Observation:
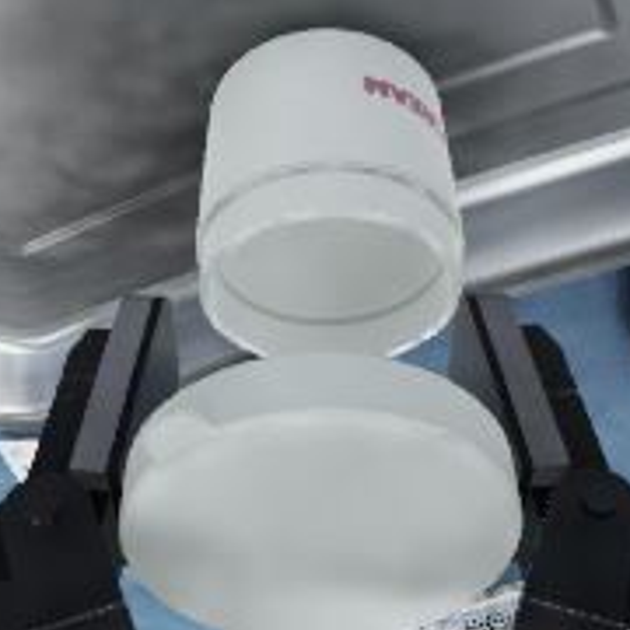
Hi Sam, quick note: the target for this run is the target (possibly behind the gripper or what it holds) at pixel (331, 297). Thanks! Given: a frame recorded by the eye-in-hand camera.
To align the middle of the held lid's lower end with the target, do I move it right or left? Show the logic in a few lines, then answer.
Leading end at (319, 488), target at (331, 297)
Gap along the axis ≈ 42.7 mm
Pushed straight on, it lands at (314, 245)
Its miss has a component of 15.9 px left
Scale that way ≈ 6.02 px/mm
Offset = 15.9 / 6.02 = 2.6 mm
So: Right

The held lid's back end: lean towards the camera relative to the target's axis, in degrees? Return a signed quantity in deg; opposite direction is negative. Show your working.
Leading end at (319, 488)
10 mm back along its center line: (321, 549)
If it were straight, that would be at (321, 556)
The difference has a component of 5.9 px towards the camera
At about 2.73 px/mm, that's 5.9 / 2.73 = 2.2 mm
Its back end leans asin(2.2 / 10) = 13° that way, so its leading end points away from the camera
So: 13

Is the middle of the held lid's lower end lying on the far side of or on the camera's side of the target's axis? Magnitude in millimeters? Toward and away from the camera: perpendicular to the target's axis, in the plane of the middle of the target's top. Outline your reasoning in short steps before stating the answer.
Leading end at (319, 488), target at (331, 297)
Gap along the axis ≈ 42.7 mm
Pushed straight on, it lands at (314, 245)
Its miss has a component of 52.3 px towards the camera
Scale that way ≈ 3.67 px/mm
Offset = 52.3 / 3.67 = 14.3 mm
So: Camera's side, 14.3 mm

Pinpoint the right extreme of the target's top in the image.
(462, 294)

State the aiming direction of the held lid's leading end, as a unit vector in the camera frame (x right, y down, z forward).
[-0.04, -0.74, 0.67]

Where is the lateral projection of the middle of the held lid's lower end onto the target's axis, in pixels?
(339, 528)

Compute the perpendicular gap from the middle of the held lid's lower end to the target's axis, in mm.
14.5 mm

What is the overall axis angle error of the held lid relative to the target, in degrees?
12°
